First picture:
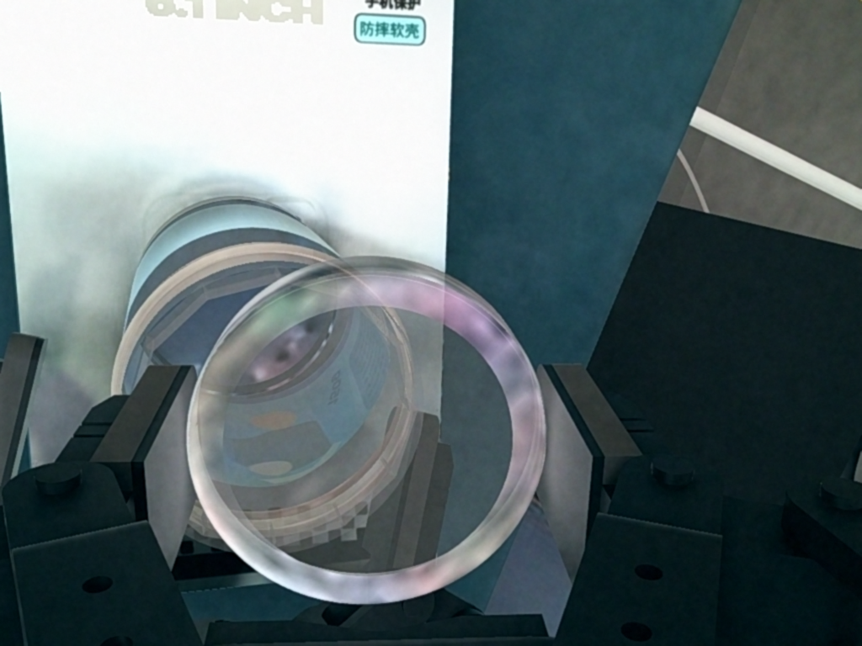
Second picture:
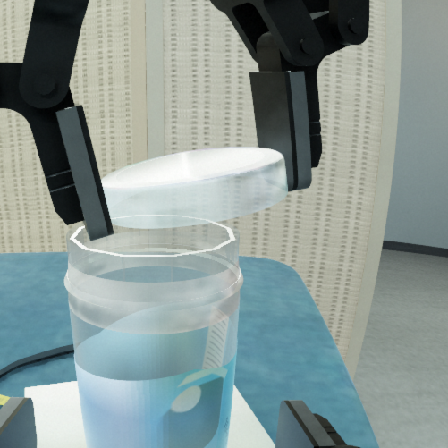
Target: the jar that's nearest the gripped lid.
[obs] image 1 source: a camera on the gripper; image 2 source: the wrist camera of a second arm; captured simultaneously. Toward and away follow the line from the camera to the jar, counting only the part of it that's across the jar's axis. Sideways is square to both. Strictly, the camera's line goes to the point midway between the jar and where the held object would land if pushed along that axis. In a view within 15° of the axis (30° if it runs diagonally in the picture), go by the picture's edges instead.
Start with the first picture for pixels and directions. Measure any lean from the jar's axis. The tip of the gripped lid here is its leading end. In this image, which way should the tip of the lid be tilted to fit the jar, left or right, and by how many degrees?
Left, 10 degrees
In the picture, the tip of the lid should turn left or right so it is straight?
left
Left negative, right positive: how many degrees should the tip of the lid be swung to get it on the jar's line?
-10°
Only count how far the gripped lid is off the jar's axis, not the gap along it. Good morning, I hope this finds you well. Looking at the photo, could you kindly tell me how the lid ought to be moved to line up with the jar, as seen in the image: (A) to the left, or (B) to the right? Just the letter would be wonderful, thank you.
A
